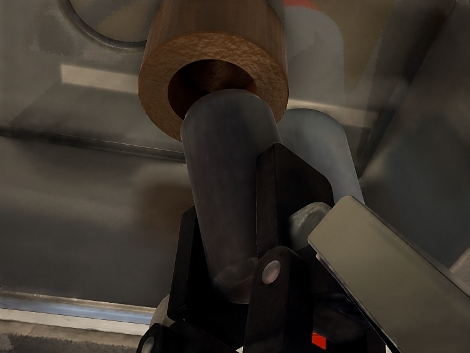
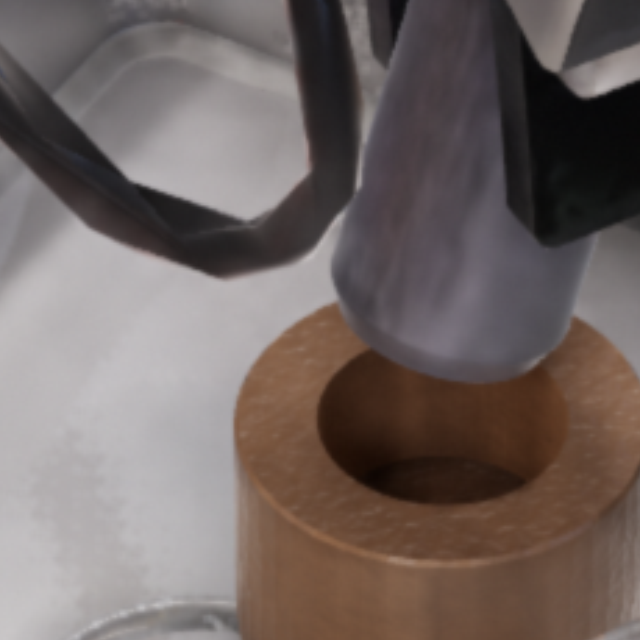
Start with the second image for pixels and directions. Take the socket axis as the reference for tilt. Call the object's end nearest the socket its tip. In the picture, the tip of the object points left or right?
left

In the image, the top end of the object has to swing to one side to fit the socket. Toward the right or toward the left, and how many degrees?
Toward the left, 14.2°

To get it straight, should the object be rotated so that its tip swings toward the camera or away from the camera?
Away from the camera

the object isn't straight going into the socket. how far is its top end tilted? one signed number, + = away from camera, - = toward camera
+10.4°

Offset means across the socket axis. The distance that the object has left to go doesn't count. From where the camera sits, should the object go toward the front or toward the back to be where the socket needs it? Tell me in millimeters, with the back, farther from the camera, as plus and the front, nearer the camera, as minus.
-4 mm
